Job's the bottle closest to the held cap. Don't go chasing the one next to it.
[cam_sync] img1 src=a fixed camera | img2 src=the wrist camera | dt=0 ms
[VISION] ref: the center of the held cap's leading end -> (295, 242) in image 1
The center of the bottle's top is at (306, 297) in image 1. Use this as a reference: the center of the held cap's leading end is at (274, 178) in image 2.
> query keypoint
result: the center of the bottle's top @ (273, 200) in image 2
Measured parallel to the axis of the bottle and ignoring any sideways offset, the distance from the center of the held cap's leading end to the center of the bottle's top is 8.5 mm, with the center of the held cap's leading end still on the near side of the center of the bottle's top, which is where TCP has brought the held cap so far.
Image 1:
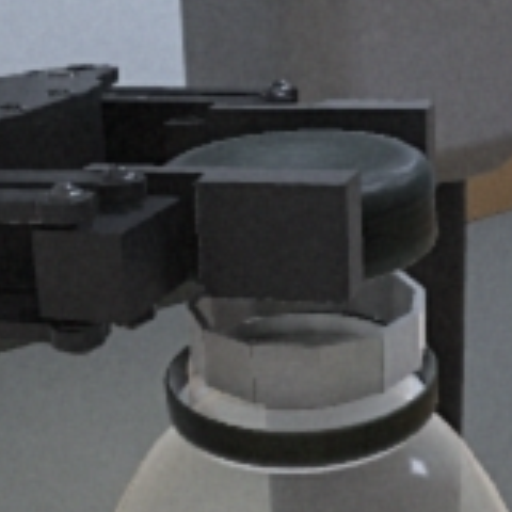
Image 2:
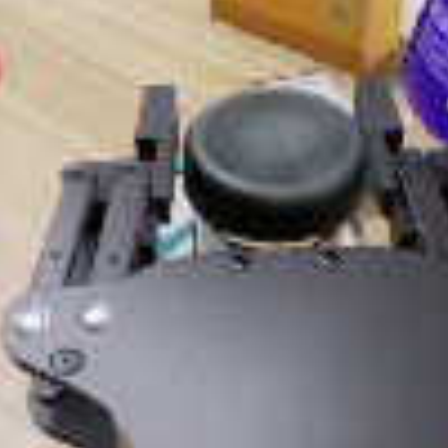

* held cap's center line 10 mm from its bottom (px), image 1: (290, 176)
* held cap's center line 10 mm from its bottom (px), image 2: (276, 145)
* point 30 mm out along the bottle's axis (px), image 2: (281, 99)
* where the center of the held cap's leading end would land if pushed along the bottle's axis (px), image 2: (271, 204)
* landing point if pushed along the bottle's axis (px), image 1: (297, 295)
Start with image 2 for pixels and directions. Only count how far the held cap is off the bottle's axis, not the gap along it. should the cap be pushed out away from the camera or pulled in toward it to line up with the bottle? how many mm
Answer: pushed out away from the camera, 1.5 mm
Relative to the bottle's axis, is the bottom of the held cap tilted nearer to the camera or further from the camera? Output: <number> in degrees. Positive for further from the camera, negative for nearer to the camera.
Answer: +1.6
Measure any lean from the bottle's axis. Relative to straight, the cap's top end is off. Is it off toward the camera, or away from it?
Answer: toward
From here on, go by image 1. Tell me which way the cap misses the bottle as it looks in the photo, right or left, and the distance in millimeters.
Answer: Left, 1.2 millimeters
